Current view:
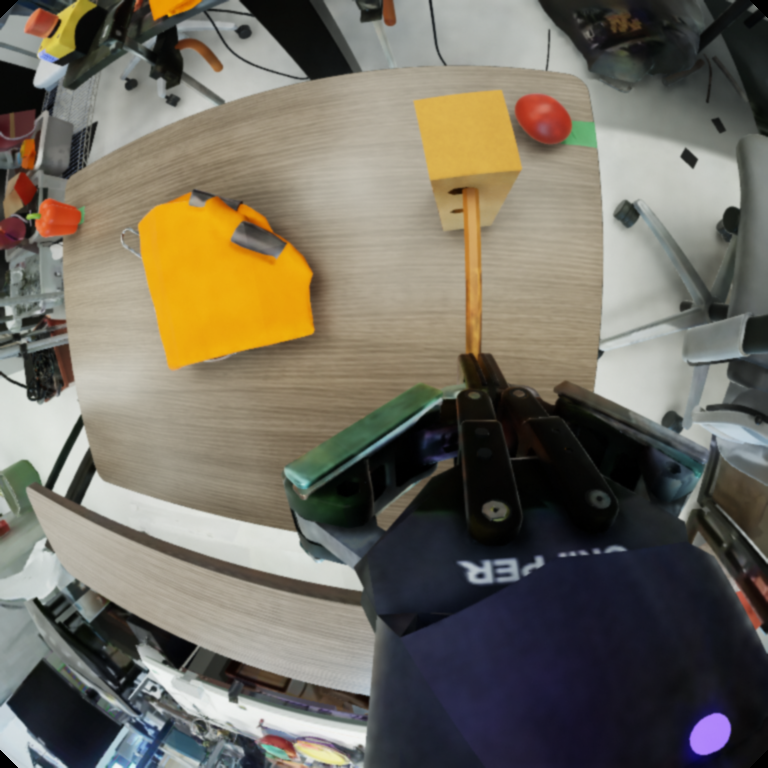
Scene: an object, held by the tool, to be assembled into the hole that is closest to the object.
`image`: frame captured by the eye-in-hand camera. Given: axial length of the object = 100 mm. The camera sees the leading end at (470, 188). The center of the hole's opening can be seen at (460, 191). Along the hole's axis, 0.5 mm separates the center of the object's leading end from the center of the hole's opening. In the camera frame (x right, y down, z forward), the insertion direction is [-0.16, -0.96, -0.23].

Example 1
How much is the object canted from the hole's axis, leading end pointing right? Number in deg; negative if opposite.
7
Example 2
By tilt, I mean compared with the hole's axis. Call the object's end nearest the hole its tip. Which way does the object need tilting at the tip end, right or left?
Left
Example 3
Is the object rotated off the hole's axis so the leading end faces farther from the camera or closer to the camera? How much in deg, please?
Closer, 1°
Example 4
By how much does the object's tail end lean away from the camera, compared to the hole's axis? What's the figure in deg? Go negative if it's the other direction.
1
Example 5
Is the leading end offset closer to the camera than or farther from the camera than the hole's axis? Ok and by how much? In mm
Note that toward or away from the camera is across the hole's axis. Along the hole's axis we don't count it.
Closer, 4.1 mm
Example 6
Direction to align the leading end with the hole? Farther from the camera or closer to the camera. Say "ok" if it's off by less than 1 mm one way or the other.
Farther
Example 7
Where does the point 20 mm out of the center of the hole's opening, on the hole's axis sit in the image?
(467, 231)
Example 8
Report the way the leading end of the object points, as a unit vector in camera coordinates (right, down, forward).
[-0.04, -0.96, -0.28]
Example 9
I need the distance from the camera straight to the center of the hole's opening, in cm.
17.8 cm
